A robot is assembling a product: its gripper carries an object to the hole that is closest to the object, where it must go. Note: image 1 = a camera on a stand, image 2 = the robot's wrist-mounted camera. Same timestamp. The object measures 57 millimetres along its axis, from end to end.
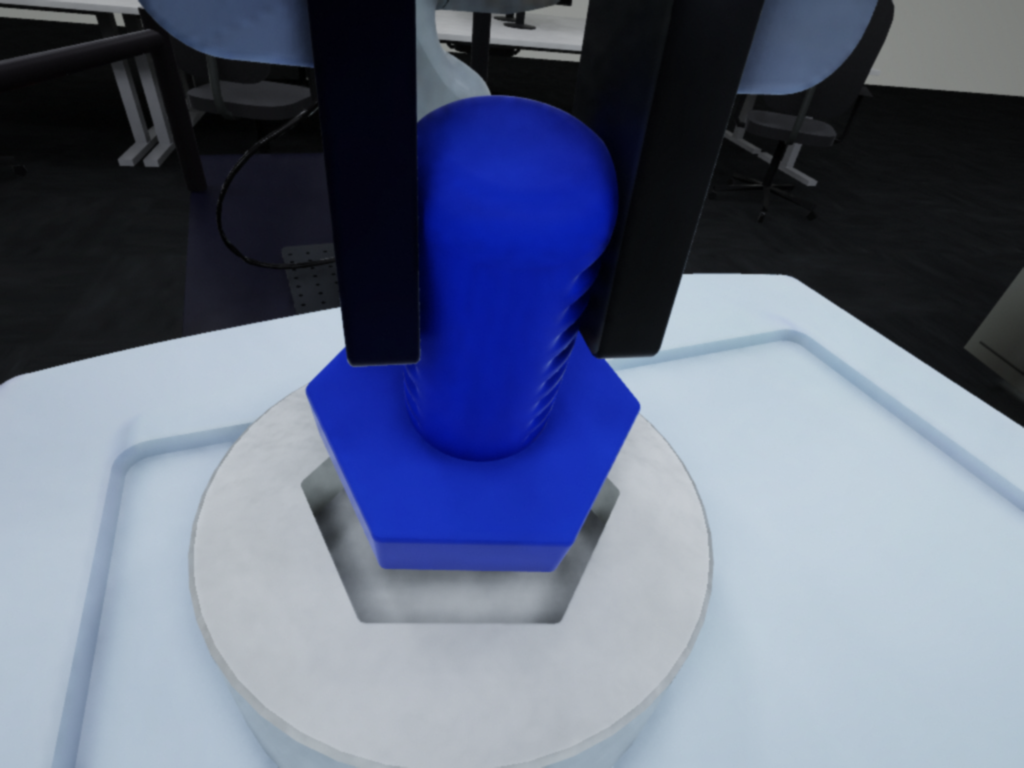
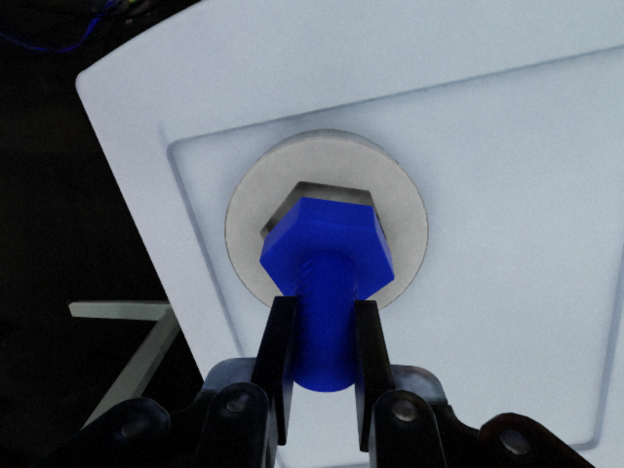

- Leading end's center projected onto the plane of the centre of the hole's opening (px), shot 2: (328, 236)
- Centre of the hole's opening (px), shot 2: (325, 241)
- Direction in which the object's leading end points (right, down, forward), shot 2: [0.07, -0.65, 0.76]
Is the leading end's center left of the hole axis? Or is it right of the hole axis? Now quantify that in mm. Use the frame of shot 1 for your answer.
Right, 0.8 mm
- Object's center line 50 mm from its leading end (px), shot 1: (503, 203)
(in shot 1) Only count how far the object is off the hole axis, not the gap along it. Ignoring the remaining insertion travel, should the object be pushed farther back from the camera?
No.
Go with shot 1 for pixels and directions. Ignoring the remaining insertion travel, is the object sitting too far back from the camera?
Yes.
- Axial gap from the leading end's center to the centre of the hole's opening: 9.5 mm
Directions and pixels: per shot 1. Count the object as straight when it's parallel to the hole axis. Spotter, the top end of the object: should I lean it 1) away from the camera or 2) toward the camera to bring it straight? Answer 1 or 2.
1
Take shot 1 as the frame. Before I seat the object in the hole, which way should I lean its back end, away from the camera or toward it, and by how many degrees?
Away from the camera, by 17.1 degrees.
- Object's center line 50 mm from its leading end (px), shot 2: (323, 358)
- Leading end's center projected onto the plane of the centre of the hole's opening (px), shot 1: (470, 475)
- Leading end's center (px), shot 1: (472, 439)
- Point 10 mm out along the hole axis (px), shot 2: (325, 251)
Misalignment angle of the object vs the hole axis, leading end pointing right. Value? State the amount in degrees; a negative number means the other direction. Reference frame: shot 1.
-1.5
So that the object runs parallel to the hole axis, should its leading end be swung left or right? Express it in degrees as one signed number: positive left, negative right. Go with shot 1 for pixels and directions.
-1.5
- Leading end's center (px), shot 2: (328, 245)
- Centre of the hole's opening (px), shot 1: (464, 487)
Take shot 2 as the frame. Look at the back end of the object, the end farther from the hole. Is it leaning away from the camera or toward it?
Away
